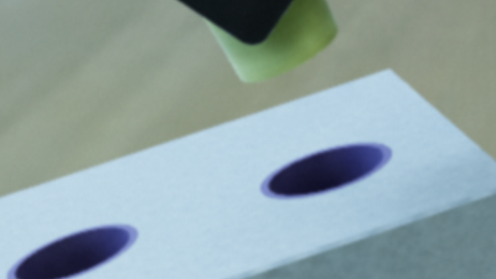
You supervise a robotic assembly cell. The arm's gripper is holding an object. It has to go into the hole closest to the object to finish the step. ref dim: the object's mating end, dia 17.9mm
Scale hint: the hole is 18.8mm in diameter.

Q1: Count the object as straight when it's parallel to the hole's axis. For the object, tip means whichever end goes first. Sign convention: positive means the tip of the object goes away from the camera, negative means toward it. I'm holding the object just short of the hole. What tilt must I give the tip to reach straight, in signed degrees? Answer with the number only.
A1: -4

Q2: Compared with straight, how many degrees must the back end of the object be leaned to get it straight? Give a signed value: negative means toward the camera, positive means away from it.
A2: +4°

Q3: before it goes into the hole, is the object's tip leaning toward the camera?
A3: no

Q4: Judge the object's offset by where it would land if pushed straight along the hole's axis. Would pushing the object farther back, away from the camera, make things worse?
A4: No

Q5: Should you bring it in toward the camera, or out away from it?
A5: Out away from it

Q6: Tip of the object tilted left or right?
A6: Right

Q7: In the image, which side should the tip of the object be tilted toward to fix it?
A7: Left

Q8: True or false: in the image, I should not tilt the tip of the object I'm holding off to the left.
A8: False
